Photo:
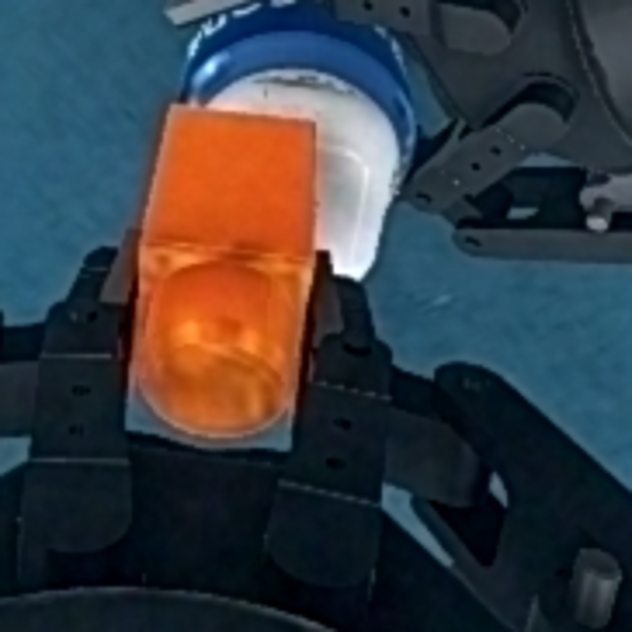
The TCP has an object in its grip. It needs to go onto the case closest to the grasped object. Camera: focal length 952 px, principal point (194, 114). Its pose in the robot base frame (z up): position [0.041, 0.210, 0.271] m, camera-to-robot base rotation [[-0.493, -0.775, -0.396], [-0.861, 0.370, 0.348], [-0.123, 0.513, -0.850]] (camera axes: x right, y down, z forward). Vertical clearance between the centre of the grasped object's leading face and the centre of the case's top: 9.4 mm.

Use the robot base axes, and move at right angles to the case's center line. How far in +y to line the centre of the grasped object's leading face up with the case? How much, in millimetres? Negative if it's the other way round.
-9

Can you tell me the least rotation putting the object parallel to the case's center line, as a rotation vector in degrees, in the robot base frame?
[1, 4, 0]

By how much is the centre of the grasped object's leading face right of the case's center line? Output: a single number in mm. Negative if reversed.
-13

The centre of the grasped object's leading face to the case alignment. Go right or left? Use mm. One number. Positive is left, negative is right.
-13

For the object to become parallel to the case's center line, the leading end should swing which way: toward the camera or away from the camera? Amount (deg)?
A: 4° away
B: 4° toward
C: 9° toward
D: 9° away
A

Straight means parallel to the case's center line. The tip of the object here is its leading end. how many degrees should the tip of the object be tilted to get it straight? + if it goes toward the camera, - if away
-4°

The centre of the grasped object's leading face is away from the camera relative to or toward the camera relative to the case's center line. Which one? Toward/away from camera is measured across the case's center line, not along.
toward

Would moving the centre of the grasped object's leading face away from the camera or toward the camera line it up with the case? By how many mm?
away, 3 mm

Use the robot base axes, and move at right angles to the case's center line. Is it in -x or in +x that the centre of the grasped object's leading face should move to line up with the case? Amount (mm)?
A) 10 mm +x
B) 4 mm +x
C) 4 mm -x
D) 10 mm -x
D
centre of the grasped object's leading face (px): (230, 223)
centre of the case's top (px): (288, 216)
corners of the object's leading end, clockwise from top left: (170, 102), (316, 118), (280, 326), (158, 311)
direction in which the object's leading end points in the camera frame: [0.11, -0.57, 0.81]
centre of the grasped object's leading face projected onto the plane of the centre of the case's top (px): (234, 198)
